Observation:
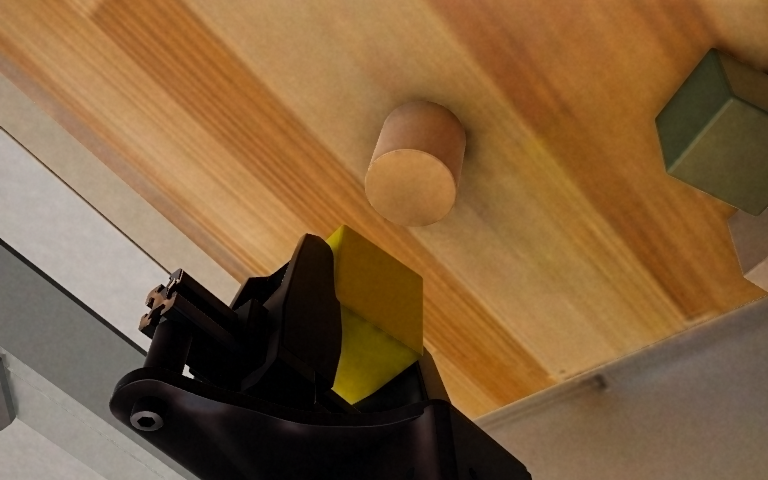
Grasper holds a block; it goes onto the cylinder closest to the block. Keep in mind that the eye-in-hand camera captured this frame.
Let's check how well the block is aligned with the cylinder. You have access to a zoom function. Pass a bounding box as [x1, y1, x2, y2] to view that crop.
[260, 90, 590, 420]
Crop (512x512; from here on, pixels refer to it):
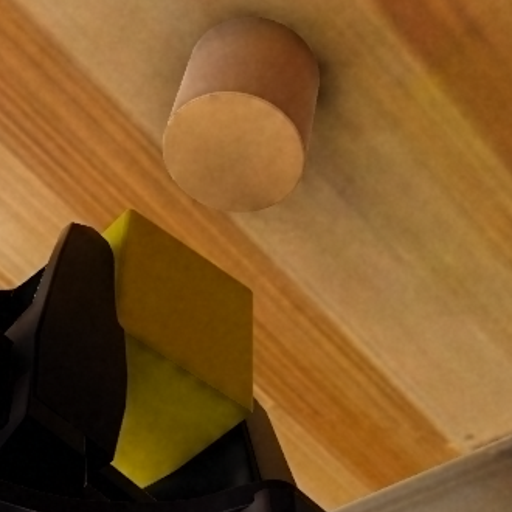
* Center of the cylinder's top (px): [233, 155]
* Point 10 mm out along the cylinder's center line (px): [225, 186]
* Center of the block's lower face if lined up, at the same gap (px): [202, 273]

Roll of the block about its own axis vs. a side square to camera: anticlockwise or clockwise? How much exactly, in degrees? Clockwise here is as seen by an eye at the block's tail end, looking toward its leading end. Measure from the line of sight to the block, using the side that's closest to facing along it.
Clockwise, 34 degrees
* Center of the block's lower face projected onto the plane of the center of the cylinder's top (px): [177, 178]
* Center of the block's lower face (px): [140, 296]

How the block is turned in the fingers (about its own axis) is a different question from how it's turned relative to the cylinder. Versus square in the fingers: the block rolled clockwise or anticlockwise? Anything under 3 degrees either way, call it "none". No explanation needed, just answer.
Anticlockwise

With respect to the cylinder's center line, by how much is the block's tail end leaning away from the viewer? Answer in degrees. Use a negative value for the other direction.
-2

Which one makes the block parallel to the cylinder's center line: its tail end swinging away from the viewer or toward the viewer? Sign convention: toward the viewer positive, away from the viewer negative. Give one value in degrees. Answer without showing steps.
-2

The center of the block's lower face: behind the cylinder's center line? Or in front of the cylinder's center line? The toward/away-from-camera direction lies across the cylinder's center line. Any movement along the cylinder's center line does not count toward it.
Behind

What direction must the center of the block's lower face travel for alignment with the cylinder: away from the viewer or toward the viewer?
Toward
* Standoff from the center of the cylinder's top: 35.2 mm

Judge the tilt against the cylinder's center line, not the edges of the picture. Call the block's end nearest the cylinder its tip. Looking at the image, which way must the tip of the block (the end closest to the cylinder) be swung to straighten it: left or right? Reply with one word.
right
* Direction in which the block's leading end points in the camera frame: [0.04, -0.62, 0.78]
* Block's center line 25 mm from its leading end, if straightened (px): [107, 400]
